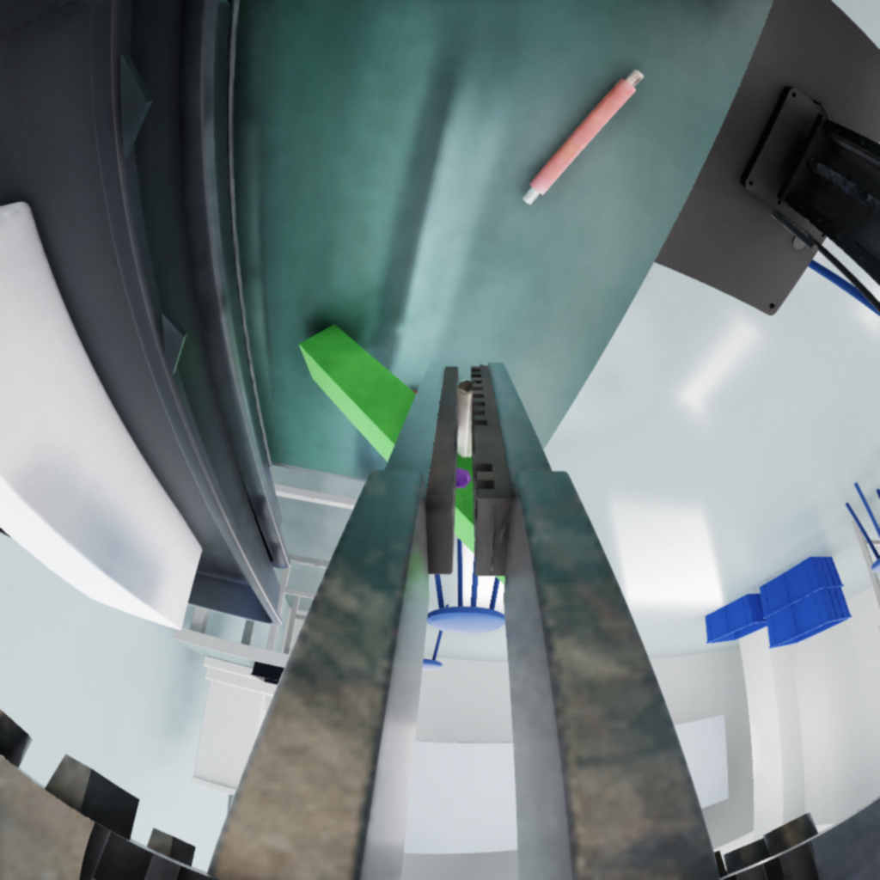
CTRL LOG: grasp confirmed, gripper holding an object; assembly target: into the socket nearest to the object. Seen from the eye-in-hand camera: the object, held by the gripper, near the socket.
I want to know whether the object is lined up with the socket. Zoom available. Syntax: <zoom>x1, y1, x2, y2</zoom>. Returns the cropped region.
<zoom>380, 330, 550, 500</zoom>
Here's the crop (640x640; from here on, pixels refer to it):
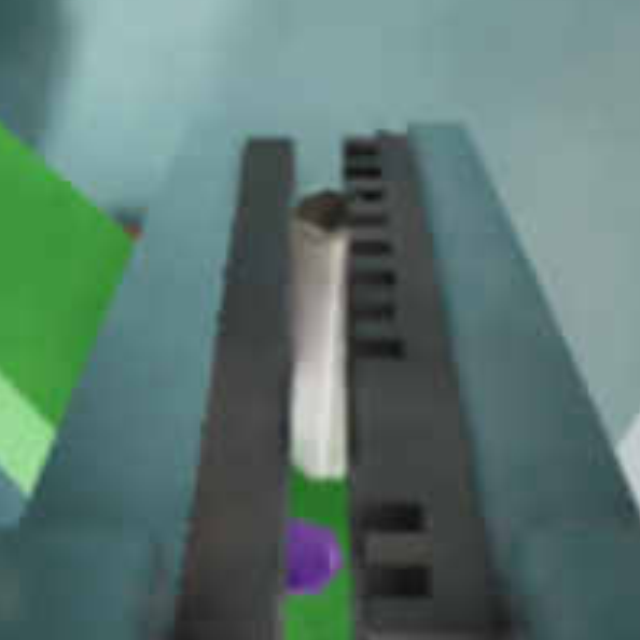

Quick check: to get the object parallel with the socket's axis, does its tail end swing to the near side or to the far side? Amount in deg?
Far side, 1 degree

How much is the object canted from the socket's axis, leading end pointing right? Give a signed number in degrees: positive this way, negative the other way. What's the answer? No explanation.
-4

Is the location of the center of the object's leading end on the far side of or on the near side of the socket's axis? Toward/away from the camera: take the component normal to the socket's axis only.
Far side

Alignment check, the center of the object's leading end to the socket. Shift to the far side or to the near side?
Near side

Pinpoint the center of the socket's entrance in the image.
[296, 558]

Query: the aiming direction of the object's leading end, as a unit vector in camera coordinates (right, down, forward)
[0.04, 0.62, 0.78]

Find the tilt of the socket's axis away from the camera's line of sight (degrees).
34 degrees

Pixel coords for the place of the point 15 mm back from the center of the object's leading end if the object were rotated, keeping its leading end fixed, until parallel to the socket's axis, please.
[309, 287]

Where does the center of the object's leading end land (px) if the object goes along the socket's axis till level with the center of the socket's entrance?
[329, 510]
